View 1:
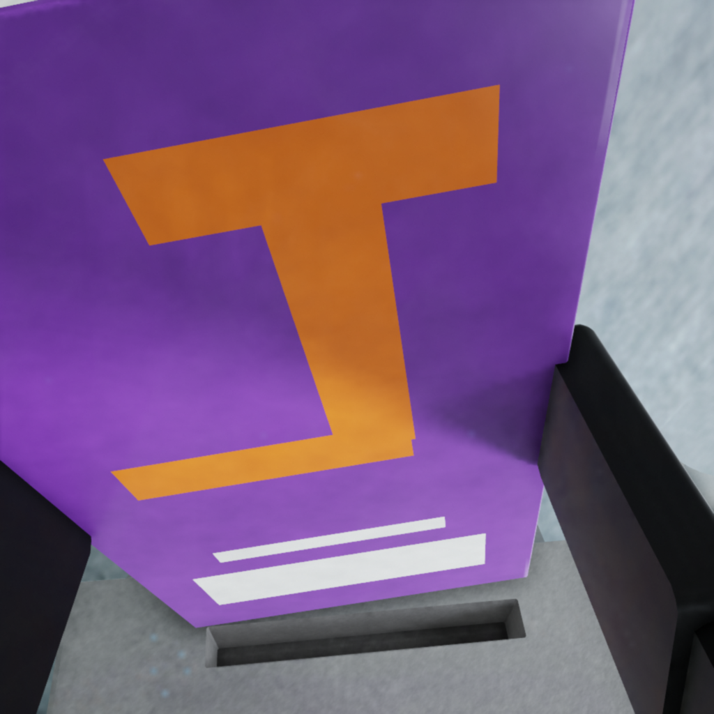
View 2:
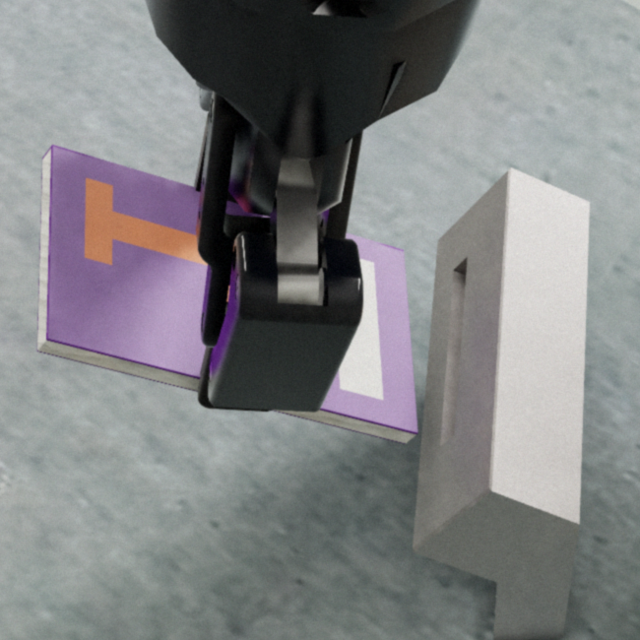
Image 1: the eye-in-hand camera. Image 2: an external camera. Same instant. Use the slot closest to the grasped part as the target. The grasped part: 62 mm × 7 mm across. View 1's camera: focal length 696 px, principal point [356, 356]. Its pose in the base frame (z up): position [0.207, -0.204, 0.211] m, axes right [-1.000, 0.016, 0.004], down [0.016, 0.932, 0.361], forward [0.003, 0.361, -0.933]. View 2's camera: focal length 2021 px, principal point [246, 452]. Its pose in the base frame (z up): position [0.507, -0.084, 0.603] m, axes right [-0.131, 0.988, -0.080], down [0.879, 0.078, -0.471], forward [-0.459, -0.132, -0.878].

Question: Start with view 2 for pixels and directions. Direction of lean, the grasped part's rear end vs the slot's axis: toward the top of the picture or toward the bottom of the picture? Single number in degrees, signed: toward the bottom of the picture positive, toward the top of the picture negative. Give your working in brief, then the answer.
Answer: Leading end at [404, 345]
50 mm back along its center line: [251, 302]
If it were straight, that would be at [249, 283]
The difference has a component of 17.2 px toward the bottom of the picture
At about 3.62 px/mm, that's 17.2 / 3.62 = 4.8 mm
Its rear end leans asin(4.8 / 50) = 6° that way, so its leading end points toward the top of the picture
Answer: 6

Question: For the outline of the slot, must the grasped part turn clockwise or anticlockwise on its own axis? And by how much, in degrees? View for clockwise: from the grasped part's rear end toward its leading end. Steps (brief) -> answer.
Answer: Across its leading end, its midline runs from [398, 255] to [412, 439]
Matched to the slot, that would run from [398, 254] to [411, 439]
So it's rolled about 1° anticlockwise
Answer: Clockwise, 1 degree

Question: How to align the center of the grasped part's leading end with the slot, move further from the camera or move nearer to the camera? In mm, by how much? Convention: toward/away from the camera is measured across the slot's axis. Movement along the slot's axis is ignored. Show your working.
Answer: View 2: leading end at [404, 345], slot at [454, 349]
View 1: leading end at [357, 584], slot at [366, 632]
Let g be the gap along the axis, d the offset away from view 2's camera, and s the offset downward in view 2
s ≈ 4.1 mm
In view 2 it looks 13.5 mm out along the axis: 0.92 g + 0.39 d = 13.5
In view 1 it looks 8.2 mm out along the axis: 0.29 g + 0.83 d + 0.47 s = 8.2
Solving: g = 13.5 mm, d = 2.9 mm
Answer: Nearer, 2.9 mm

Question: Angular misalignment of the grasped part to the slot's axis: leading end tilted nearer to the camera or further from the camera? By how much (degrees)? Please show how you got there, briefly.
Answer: If it were straight, the grasped part would be seen about 68° from end-on
It's seen about 61° from end-on
Its rear end leans 68 - 61 = 7° nearer to the camera, so its leading end points further from the camera
Answer: Further, 7 degrees
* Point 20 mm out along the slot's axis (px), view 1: [368, 596]
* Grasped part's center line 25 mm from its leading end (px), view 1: [335, 534]
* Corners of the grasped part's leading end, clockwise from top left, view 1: [195, 590], [518, 540], [528, 577], [194, 628]
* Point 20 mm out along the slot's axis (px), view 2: [393, 324]
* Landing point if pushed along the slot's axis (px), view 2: [445, 361]
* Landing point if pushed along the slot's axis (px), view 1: [356, 608]

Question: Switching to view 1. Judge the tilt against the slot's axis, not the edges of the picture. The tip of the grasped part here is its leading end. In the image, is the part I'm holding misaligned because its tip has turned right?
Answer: Yes

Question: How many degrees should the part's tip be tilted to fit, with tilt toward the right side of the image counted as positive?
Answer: -8°
